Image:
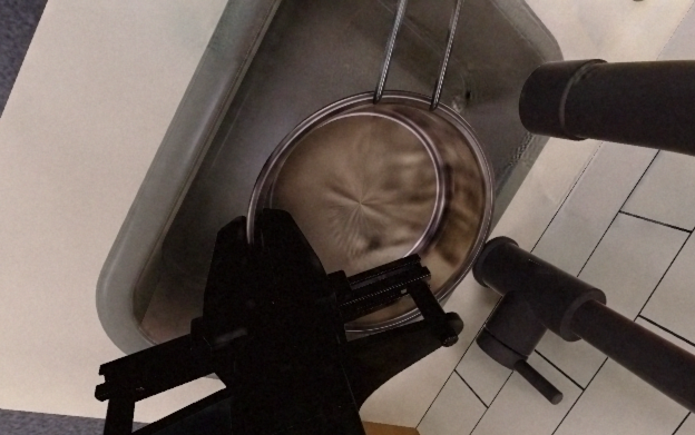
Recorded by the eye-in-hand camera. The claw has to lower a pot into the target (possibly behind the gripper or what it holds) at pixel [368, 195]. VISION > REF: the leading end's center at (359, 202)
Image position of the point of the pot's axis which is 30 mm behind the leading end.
(384, 229)
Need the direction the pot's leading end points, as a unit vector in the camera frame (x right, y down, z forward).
[-0.31, -0.39, 0.87]
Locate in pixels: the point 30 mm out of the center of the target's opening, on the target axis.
(396, 214)
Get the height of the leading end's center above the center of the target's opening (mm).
17.5 mm
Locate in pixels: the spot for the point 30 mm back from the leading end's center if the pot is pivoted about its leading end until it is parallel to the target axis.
(389, 226)
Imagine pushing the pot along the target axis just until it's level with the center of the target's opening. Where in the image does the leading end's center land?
(346, 192)
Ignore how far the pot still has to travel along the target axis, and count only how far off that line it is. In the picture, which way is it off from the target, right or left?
left
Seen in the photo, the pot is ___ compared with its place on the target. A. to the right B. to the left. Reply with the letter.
B
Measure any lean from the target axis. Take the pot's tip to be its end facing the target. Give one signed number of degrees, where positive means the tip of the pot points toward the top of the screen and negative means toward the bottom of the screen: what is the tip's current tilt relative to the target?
2
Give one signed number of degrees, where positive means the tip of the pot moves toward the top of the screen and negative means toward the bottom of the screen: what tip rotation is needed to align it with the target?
-2
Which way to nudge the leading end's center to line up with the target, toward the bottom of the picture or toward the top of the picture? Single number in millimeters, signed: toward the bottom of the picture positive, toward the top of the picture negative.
+3.2
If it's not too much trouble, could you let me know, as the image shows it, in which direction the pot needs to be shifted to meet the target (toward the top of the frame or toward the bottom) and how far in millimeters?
Toward the bottom of the frame, 3.2 mm
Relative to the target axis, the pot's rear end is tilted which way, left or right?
Left
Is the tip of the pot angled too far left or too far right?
Too far right
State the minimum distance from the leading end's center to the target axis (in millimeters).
12.7 mm
